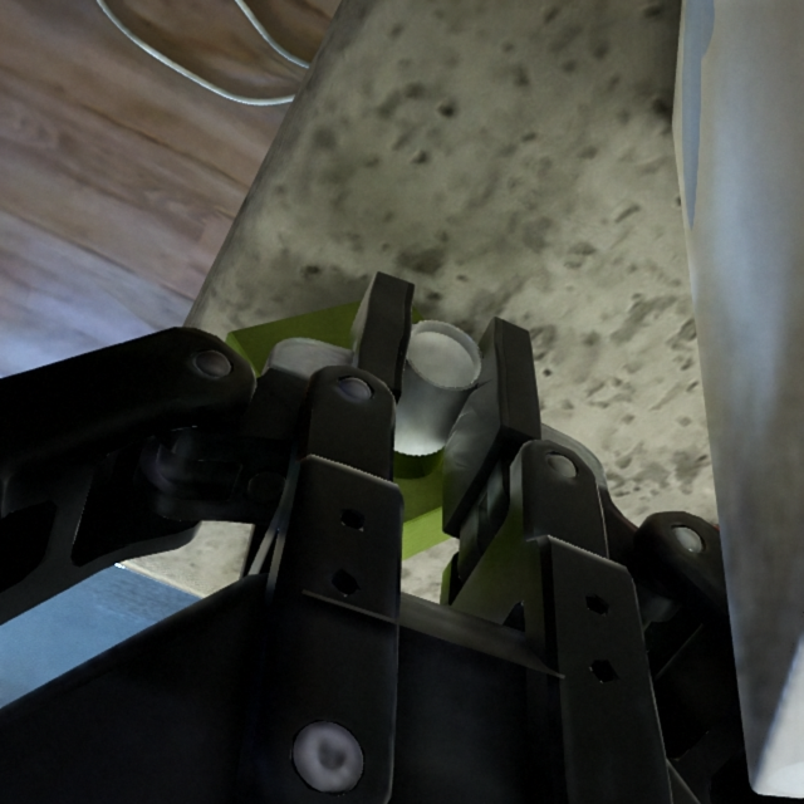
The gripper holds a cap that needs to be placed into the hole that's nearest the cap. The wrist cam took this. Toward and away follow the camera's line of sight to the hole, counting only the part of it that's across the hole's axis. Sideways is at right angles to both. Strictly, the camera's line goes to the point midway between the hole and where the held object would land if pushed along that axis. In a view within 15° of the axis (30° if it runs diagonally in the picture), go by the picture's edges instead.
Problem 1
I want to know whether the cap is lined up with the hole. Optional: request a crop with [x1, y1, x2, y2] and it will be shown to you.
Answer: [250, 300, 480, 530]
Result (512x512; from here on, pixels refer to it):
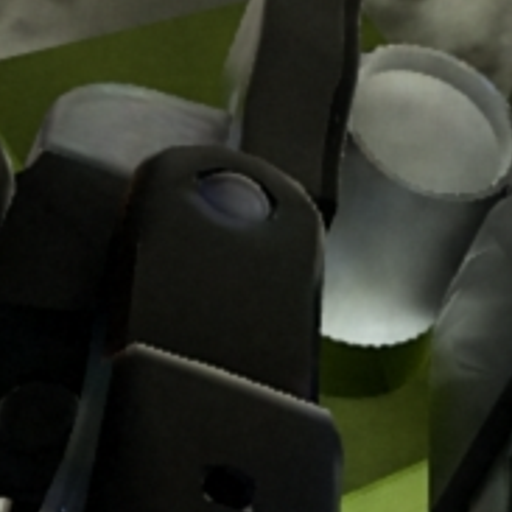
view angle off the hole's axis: 43.0 deg
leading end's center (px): (346, 254)
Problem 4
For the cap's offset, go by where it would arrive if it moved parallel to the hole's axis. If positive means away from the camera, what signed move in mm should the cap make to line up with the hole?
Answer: +2.6 mm
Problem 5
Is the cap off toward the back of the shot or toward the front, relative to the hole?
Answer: Toward the front
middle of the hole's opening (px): (323, 301)
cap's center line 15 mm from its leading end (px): (415, 144)
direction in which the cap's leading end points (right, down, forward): [-0.34, 0.56, 0.75]
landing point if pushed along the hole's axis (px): (309, 319)
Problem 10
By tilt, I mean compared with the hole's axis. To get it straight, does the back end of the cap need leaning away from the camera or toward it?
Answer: Away from the camera
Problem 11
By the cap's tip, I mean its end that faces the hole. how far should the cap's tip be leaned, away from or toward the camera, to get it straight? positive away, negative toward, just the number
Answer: -3.8°
